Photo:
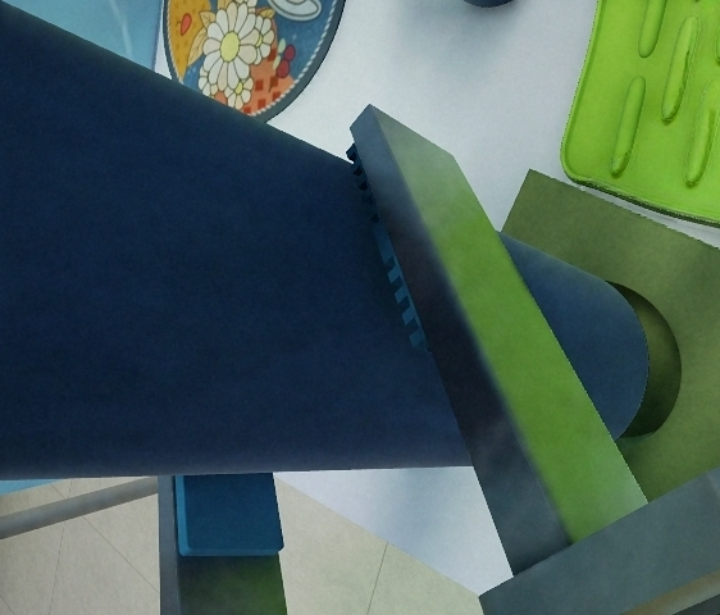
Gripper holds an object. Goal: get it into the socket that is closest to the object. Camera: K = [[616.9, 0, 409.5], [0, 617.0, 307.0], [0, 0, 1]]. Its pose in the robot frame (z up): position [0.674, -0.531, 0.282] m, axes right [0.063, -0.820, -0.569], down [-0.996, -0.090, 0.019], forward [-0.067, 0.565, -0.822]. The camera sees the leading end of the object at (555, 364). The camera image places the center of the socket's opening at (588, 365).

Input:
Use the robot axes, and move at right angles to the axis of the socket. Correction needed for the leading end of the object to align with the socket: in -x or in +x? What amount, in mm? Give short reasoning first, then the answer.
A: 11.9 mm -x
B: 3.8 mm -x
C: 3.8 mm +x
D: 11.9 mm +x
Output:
Move down in the image ≈ 3.5 mm, along [-0.92, -0.39, 0.00]
Move away from the camera ≈ 1.4 mm, along [-0.39, 0.92, 0.00]
x: 3.5 × -0.92 + 1.4 × -0.39 = -3.8 mm
=> B
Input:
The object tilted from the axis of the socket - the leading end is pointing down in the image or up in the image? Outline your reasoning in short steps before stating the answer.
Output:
Leading end at (555, 364)
50 mm back along its center line: (464, 345)
If it were straight, that would be at (484, 382)
The difference has a component of 41.3 px up in the image
At about 3.76 px/mm, that's 41.3 / 3.76 = 11.0 mm
Its tail end leans asin(11.0 / 50) = 13° that way, so its leading end points down in the image
=> down
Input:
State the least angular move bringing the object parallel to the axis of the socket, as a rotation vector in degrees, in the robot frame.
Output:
[9, -10, 0]
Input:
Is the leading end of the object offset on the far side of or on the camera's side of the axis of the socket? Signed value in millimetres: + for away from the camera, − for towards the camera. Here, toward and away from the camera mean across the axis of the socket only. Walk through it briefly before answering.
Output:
Leading end at (555, 364), socket at (588, 365)
Gap along the axis ≈ 34.2 mm
Pushed straight in, it lands at (589, 356)
Its miss has a component of 3.6 px towards the camera
Scale that way ≈ 2.59 px/mm
Offset = 3.6 / 2.59 = 1.4 mm
=> -1.4
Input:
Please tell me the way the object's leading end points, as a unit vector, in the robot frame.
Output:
[-0.18, -0.15, -0.97]
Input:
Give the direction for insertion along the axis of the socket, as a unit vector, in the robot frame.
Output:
[0.00, 0.00, -1.00]
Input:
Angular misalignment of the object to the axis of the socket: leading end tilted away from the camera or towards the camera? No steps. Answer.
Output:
towards
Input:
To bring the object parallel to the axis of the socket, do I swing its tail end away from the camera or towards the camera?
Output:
towards
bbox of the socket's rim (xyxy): [509, 279, 681, 452]
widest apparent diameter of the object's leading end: 191 px
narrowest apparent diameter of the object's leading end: 171 px
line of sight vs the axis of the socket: 20 degrees
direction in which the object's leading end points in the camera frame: [0.66, 0.17, 0.73]
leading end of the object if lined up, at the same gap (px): (554, 375)
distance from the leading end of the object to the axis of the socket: 3.7 mm
